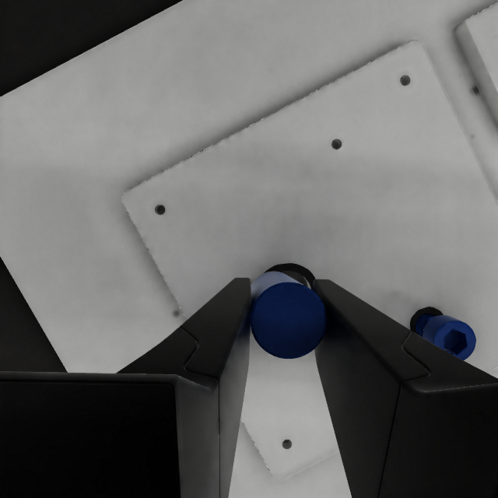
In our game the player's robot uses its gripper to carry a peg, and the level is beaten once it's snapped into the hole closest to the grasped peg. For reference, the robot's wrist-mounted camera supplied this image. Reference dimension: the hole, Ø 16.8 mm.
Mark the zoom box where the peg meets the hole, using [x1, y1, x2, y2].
[210, 240, 340, 370]
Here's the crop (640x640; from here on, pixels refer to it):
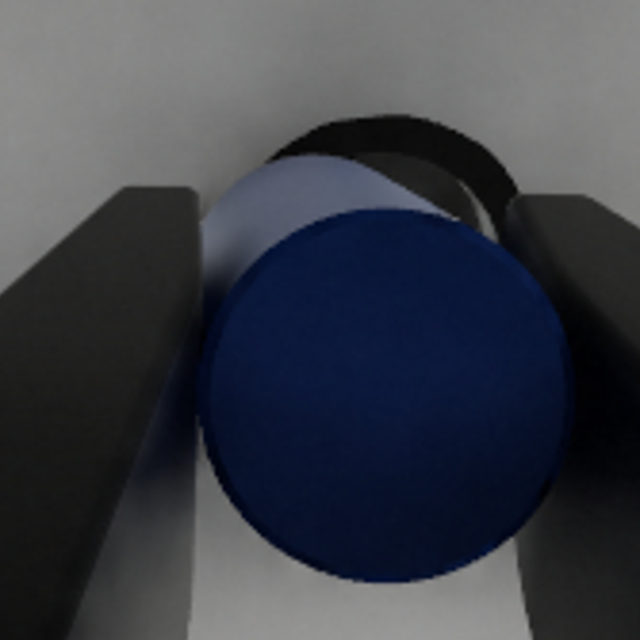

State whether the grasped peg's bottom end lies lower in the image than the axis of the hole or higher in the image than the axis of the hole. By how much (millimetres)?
0.8 mm higher

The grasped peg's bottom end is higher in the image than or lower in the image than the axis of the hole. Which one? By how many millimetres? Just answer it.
0.8 mm higher

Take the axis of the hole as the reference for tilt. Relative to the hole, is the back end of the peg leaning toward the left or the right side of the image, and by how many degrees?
Toward the left side, 2 degrees

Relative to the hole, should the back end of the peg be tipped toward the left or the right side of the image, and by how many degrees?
Toward the right side, 2 degrees

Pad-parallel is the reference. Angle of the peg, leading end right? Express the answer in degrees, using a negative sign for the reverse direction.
0

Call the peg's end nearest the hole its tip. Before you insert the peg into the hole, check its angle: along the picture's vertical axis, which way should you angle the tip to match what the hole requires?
Up

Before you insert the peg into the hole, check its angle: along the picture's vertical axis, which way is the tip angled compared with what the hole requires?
Down
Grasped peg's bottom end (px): x=312, y=276
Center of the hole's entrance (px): x=378, y=276
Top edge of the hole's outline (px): x=379, y=150
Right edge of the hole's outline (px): x=505, y=276
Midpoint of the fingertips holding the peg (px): x=320, y=284
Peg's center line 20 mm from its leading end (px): x=335, y=311
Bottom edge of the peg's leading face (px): x=312, y=399
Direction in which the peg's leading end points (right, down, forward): [-0.01, 0.01, 1.00]

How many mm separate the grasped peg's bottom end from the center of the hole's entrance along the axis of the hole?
Unclear when looking along the axis: about 0 to 14 mm. A side view would settle it.
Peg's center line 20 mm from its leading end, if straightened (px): x=344, y=339
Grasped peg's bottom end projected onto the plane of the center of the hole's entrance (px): x=307, y=265
